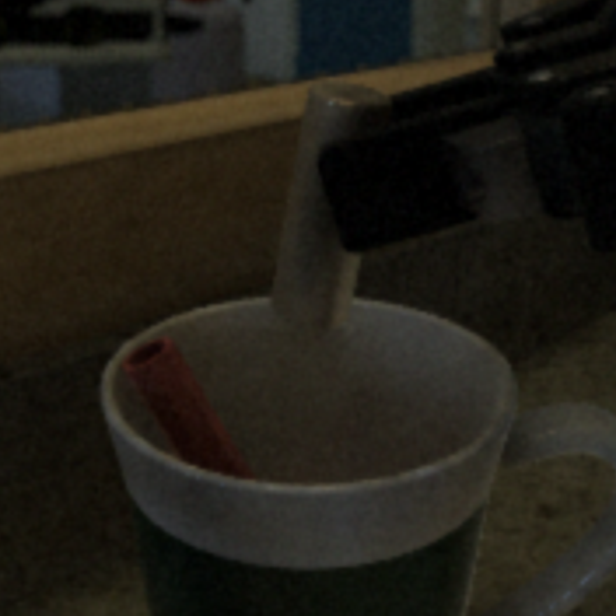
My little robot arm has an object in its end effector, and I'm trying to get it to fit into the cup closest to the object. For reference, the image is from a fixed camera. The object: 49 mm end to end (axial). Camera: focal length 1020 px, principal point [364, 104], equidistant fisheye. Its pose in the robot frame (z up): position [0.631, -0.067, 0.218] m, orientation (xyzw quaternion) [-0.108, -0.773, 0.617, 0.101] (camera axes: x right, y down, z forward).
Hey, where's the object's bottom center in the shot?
[309, 312]

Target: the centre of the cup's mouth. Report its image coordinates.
[309, 376]

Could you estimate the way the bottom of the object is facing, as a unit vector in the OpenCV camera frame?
[-0.19, 0.95, 0.25]

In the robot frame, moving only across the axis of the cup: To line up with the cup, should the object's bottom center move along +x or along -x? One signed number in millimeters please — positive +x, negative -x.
-1.1

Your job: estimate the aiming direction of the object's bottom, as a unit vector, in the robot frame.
[0.15, -0.08, -0.99]

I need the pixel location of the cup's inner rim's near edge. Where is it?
[309, 485]

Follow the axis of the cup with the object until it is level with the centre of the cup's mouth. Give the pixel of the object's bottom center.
[308, 384]

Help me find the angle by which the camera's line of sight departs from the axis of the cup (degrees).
62°

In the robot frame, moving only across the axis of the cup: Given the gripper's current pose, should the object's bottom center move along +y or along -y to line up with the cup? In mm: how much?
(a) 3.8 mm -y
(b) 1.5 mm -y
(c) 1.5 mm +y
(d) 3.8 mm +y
a

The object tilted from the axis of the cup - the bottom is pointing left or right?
left

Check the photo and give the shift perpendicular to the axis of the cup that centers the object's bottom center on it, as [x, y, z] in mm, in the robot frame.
[-1.1, -3.8, 0.0]

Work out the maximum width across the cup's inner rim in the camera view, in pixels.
389 px

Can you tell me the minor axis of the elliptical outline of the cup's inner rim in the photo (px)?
186 px

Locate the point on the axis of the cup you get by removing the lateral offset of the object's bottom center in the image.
[309, 304]

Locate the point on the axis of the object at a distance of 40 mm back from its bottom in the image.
[342, 133]

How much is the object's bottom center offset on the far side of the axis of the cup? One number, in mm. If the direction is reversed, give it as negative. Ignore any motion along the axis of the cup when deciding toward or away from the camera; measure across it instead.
-4.0

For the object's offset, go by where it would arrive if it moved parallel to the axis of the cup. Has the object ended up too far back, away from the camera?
No
